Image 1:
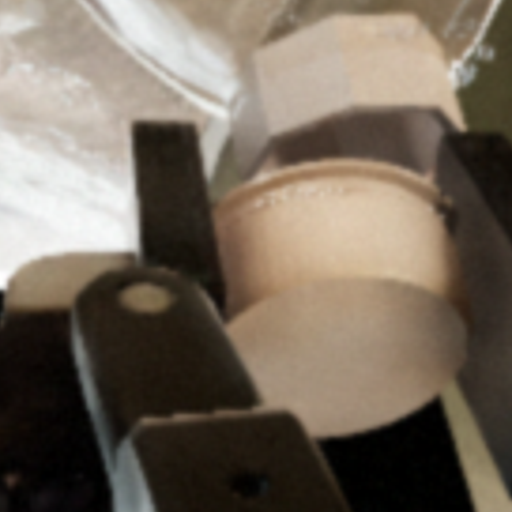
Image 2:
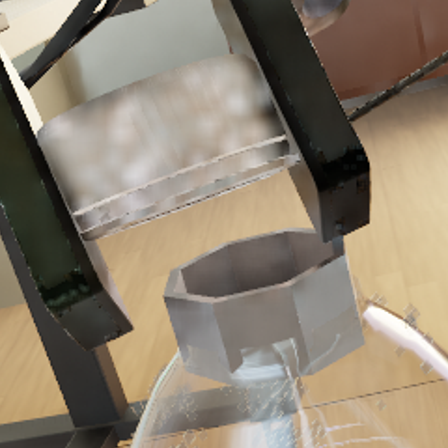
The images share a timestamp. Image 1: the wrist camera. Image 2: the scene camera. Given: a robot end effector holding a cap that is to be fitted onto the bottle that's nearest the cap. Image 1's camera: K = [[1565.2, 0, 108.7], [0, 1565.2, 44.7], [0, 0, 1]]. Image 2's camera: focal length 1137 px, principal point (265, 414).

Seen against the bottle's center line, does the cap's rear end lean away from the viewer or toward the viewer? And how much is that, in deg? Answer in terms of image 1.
toward, 16 degrees
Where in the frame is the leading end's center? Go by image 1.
(317, 255)
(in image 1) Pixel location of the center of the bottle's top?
(353, 160)
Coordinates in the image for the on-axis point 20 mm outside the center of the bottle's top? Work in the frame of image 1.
(396, 332)
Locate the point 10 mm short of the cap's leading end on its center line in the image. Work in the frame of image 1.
(334, 331)
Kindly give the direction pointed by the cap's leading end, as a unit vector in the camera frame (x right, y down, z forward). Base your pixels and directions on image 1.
[-0.08, -0.67, 0.74]
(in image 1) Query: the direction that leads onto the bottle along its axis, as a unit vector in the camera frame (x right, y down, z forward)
[-0.14, -0.84, 0.53]
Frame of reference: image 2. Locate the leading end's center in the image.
(190, 205)
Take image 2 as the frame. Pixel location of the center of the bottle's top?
(253, 262)
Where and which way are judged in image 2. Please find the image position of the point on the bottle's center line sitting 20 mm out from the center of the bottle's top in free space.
(212, 106)
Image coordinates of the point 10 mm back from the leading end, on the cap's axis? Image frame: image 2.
(160, 125)
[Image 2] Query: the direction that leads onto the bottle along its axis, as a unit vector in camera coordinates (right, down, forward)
[0.24, 0.87, 0.43]
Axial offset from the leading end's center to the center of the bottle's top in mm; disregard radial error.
9.9 mm
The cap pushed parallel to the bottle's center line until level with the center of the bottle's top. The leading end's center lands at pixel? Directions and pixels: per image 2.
(211, 280)
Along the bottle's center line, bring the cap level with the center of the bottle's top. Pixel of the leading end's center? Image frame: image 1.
(298, 173)
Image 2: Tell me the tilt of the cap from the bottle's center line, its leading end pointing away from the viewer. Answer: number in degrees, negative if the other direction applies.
-15
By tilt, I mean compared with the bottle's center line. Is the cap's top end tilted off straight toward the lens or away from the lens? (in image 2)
Away from the lens, 15 degrees.
